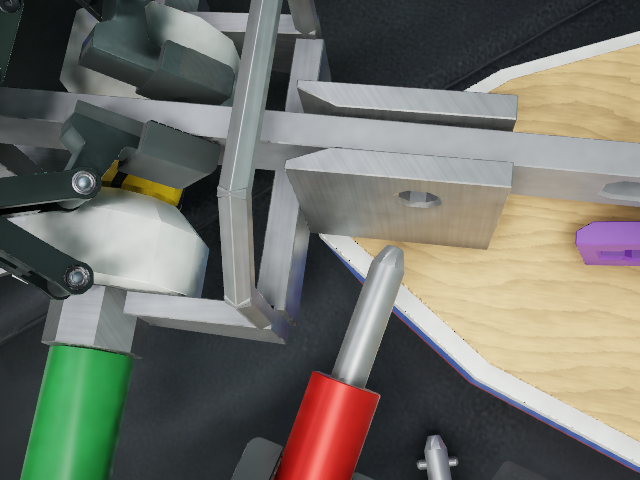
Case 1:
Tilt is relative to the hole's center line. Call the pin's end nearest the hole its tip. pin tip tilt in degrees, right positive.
13
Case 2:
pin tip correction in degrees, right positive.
-13
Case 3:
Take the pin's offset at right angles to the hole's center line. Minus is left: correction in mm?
4.0 mm
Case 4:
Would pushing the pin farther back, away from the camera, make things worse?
Yes
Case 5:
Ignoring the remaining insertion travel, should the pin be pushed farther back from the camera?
No.
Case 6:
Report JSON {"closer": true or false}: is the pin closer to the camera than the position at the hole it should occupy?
{"closer": false}
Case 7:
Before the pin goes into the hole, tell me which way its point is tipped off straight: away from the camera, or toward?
Toward
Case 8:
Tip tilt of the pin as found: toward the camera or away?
As found, the tip is tilted 6° toward the camera.
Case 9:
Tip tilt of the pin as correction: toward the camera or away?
As correction, the tip should be tilted 6° away from the camera.
